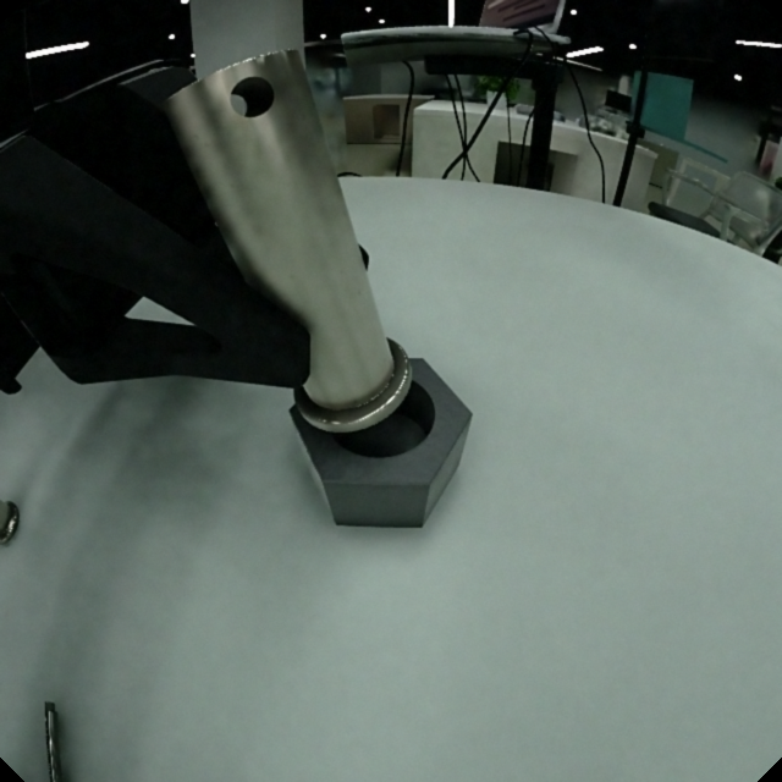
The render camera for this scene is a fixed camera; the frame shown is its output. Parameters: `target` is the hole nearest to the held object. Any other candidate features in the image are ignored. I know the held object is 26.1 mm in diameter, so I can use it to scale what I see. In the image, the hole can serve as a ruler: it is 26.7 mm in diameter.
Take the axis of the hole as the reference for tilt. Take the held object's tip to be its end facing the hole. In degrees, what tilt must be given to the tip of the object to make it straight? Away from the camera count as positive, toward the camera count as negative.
-2°
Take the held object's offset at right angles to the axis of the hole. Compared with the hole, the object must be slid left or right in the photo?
Right
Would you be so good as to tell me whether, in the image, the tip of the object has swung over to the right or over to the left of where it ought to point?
It has swung 12° over to the right.
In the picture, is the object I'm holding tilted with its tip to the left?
No
